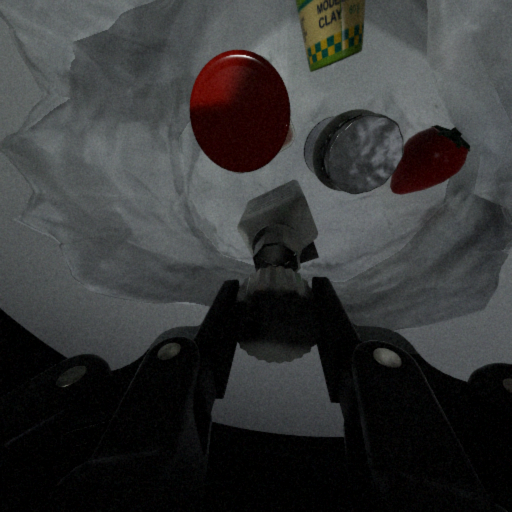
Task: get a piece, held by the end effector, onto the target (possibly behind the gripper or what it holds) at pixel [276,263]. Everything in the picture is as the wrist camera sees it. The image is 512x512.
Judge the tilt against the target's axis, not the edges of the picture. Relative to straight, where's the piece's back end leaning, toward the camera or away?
It's leaning toward the camera.
